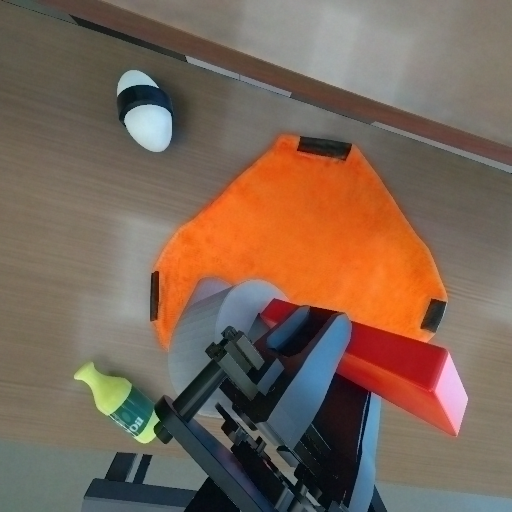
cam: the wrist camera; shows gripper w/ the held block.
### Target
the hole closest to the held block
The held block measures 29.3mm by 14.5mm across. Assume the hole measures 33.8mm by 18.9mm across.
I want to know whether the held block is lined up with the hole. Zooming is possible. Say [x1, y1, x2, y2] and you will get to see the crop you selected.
[190, 170, 500, 480]
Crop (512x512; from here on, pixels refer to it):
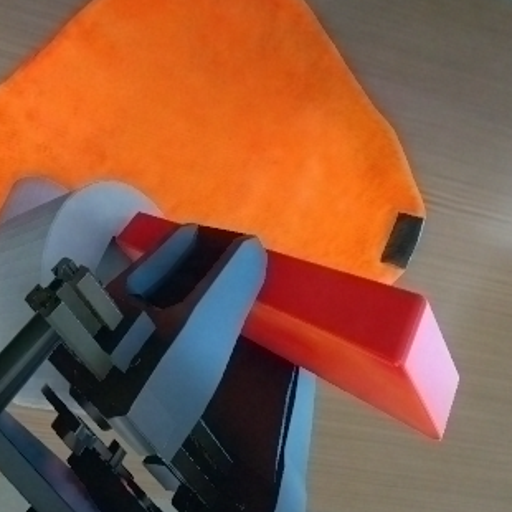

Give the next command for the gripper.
Tilt the held block's rear end 24° toward the top of the picture and 16° to the far side, pivoting on its leading end. Roll it 4° clockwise, as seen from its rear end. Shift the held block 0.0110 m toward the bottom of the picture and 0.0042 m to the near side. Then push it straight in.

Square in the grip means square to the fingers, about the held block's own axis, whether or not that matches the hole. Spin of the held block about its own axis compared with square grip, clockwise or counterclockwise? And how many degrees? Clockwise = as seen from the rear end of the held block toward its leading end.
5° counterclockwise

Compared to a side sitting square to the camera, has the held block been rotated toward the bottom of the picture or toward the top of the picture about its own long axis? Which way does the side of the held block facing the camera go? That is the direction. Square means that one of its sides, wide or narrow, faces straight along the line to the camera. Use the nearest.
Up
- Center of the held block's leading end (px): (146, 249)
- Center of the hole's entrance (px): (131, 283)
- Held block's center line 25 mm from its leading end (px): (193, 269)
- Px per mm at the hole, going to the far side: 1.8
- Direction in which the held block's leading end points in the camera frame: [-0.53, -0.02, 0.85]
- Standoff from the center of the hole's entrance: 0.0074 m
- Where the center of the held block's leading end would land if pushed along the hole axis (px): (132, 252)
